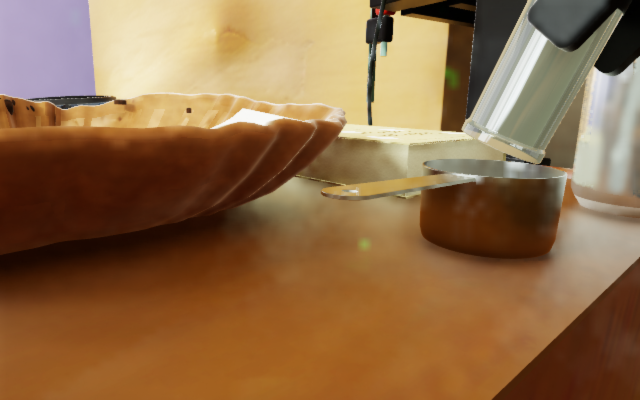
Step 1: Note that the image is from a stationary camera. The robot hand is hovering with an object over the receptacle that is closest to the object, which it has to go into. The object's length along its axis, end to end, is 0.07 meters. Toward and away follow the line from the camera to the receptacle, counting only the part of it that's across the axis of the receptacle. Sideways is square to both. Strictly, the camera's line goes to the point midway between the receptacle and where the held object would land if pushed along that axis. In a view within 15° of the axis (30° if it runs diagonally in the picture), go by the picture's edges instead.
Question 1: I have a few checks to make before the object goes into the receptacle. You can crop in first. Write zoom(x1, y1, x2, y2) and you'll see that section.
zoom(400, 30, 640, 270)
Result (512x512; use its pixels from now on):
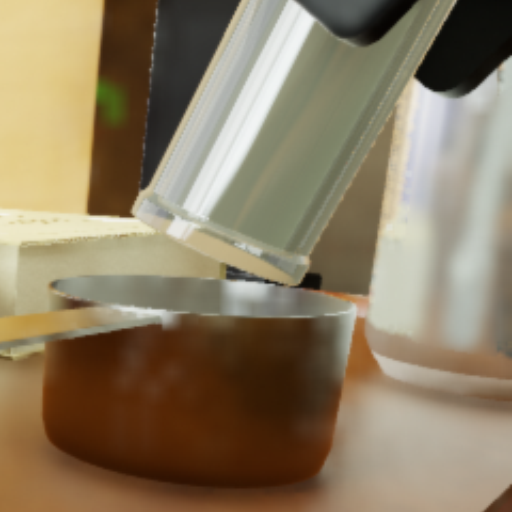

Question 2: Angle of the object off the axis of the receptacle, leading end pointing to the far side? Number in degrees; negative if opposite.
+2

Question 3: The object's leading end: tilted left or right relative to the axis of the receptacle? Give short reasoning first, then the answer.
Leading end at x=212, y=246
30 mm back along its center line: x=295, y=93
If it were straight, that would be at x=231, y=81
The difference has a component of 65.2 px right
At about 6.06 px/mm, that's 65.2 / 6.06 = 10.8 mm
Its top leans asin(10.8 / 30) = 21° that way, so its leading end points left
Answer: Left
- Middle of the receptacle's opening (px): x=194, y=293
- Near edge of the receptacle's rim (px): x=190, y=313
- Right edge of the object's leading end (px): x=298, y=283
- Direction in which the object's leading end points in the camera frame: [-0.34, 0.87, 0.36]
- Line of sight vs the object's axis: 84 degrees
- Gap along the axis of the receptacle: 8.7 mm
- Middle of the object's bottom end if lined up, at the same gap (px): x=199, y=247
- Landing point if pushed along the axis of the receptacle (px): x=207, y=292
